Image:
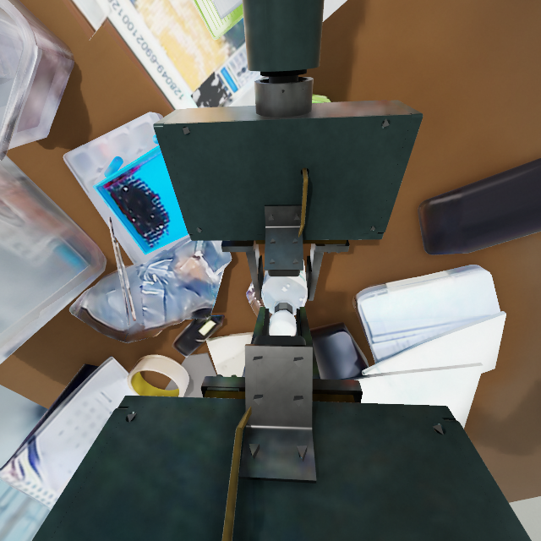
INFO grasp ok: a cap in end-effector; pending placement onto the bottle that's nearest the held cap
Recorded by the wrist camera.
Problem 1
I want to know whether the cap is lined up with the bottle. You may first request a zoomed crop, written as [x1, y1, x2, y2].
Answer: [230, 290, 330, 390]
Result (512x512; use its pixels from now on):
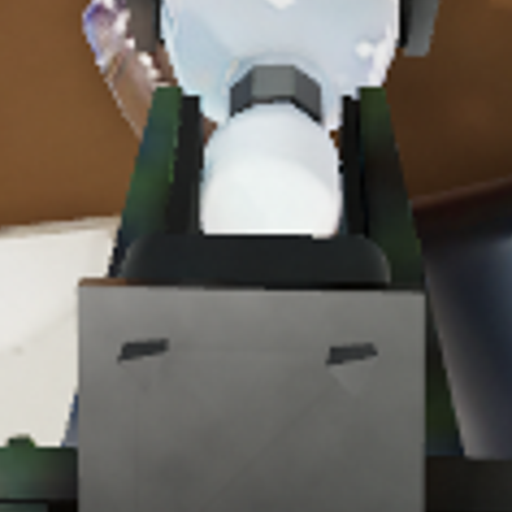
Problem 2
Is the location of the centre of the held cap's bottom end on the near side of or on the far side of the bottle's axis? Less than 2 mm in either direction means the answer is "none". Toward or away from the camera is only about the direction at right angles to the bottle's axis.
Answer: Near side
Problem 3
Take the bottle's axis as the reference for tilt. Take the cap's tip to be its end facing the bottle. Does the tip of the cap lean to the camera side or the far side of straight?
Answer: It leans to the far side, by 8°.
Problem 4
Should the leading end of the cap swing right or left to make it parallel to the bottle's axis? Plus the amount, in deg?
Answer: 0°
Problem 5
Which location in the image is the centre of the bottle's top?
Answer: (276, 135)
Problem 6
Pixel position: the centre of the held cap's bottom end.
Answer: (270, 167)
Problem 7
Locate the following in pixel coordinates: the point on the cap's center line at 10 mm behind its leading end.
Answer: (269, 203)
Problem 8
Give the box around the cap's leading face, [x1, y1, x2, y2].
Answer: [203, 107, 339, 225]
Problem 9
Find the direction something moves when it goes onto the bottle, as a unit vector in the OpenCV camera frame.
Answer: [0.06, -0.47, 0.88]
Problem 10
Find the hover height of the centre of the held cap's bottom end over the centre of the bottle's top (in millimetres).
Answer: 11.8 mm
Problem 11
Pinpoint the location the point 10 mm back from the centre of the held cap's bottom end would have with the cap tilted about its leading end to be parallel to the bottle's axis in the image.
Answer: (269, 210)
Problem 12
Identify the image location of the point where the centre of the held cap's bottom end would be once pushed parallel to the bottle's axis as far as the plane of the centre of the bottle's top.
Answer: (272, 121)
